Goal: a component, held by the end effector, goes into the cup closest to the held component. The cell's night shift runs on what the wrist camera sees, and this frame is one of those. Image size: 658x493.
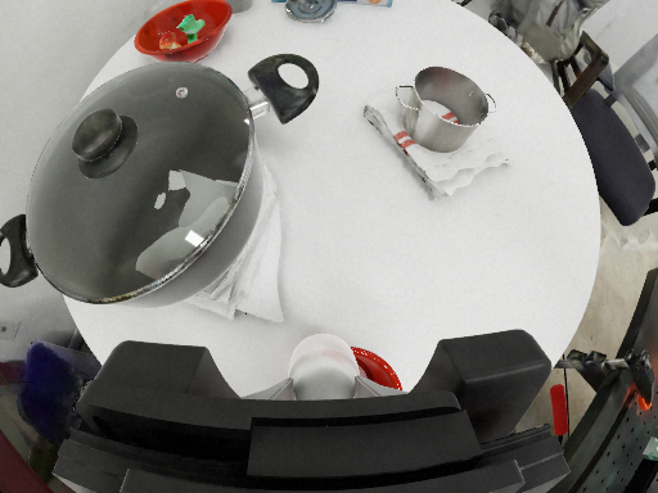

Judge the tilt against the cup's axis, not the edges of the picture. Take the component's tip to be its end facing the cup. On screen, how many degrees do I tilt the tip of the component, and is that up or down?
12°, down

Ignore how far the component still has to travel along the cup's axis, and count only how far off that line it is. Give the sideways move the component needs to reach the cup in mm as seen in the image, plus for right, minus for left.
+17.6 mm

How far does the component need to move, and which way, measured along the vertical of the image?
33.6 mm toward the bottom
